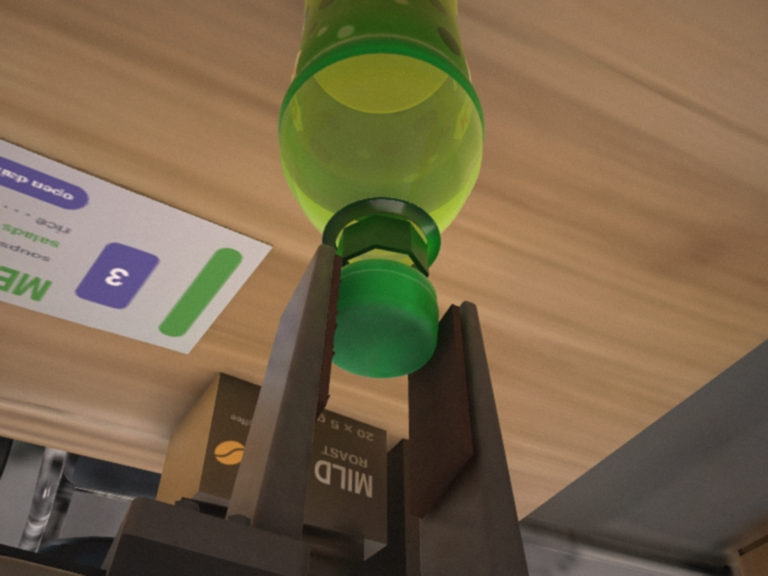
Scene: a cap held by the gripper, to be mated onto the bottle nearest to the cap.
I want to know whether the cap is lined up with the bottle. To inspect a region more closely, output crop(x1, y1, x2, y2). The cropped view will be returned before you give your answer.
crop(280, 190, 450, 360)
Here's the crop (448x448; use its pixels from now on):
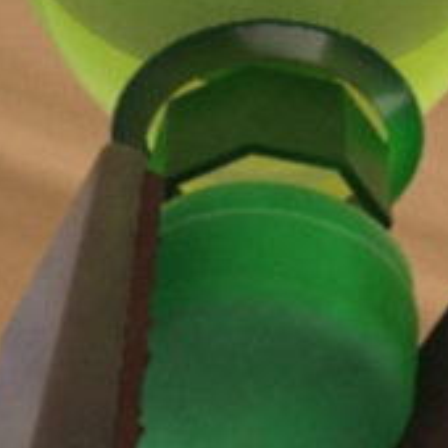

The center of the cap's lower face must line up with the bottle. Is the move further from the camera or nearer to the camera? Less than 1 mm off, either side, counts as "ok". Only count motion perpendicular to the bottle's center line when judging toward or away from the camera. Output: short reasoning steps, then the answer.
Leading end at (265, 287), bottle at (266, 235)
Gap along the axis ≈ 5.3 mm
Pushed straight on, it lands at (265, 248)
Its miss has a component of 13.7 px further from the camera
Scale that way ≈ 7.09 px/mm
Offset = 13.7 / 7.09 = 1.9 mm
So: nearer

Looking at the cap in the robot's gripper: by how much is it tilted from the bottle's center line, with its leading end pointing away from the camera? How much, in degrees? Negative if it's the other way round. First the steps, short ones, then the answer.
Leading end at (265, 287)
10 mm back along its center line: (257, 366)
If it were straight, that would be at (265, 365)
The difference has a component of 0.8 px further from the camera
At about 6.99 px/mm, that's 0.8 / 6.99 = 0.1 mm
Its rear end leans asin(0.1 / 10) = 1° that way, so its leading end points nearer to the camera
So: -1

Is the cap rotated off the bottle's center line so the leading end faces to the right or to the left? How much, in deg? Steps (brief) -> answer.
Leading end at (265, 287)
10 mm back along its center line: (257, 366)
If it were straight, that would be at (265, 365)
The difference has a component of 7.7 px to the left
At about 10.65 px/mm, that's 7.7 / 10.65 = 0.7 mm
Its rear end leans asin(0.7 / 10) = 4° that way, so its leading end points to the right
So: 4° right
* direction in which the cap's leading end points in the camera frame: [0.07, -0.72, 0.69]
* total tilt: 4°
